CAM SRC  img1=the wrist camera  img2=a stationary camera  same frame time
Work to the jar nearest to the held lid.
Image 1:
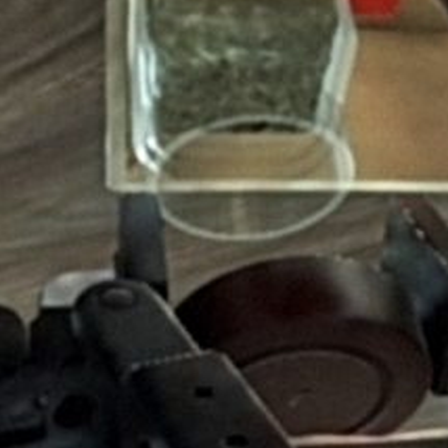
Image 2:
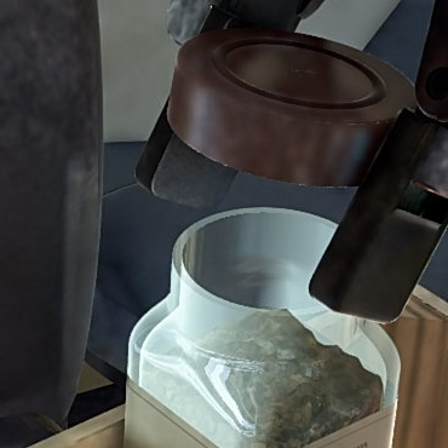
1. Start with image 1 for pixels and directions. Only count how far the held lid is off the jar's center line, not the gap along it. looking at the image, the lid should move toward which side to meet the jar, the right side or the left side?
the left side

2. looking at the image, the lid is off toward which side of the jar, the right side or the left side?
the right side

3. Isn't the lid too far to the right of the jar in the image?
Yes

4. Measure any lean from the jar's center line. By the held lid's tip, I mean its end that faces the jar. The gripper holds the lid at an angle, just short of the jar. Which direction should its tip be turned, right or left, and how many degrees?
Right, 2 degrees

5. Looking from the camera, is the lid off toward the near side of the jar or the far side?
Far side

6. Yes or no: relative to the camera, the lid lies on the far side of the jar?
Yes

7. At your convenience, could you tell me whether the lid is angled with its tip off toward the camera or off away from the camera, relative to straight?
Away

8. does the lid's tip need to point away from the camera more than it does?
no
